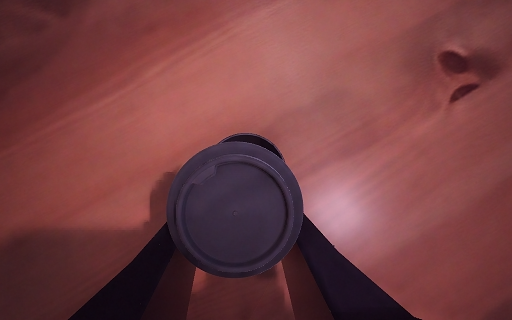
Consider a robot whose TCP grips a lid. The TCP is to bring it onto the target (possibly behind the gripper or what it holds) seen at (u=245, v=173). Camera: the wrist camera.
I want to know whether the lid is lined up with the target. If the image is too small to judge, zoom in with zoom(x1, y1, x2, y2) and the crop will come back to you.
zoom(120, 20, 420, 320)
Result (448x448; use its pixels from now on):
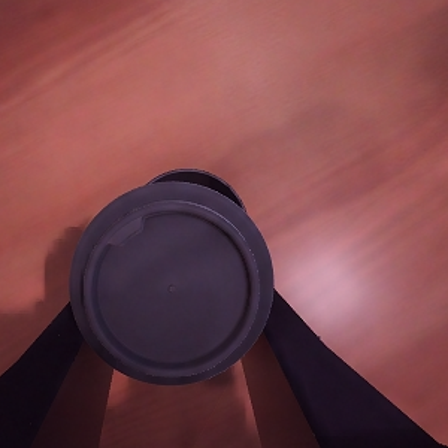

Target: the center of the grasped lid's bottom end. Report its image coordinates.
[172, 281]

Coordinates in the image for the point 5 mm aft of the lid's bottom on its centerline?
[172, 287]

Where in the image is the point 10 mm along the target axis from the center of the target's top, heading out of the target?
[188, 224]

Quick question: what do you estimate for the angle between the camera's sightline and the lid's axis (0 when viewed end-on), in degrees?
11°

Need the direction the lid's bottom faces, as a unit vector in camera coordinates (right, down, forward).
[-0.05, -0.04, 1.00]

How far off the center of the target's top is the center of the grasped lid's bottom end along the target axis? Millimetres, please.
Unclear when looking along the axis: roughly 21 to 34 mm. A look from the side would settle it.

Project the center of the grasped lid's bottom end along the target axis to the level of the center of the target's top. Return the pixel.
[174, 281]

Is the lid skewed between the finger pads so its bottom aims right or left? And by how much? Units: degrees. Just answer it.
0°

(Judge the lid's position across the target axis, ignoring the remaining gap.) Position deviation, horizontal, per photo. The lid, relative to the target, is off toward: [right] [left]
Left

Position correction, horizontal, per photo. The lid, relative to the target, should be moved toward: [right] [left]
Right

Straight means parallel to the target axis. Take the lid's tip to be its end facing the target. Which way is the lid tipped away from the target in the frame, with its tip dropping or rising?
rising

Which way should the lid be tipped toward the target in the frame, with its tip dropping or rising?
dropping

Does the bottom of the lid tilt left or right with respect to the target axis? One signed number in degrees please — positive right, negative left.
0

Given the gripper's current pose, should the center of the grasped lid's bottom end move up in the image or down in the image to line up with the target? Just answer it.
Up

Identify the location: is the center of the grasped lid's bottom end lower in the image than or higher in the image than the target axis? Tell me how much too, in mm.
Lower, 12.8 mm
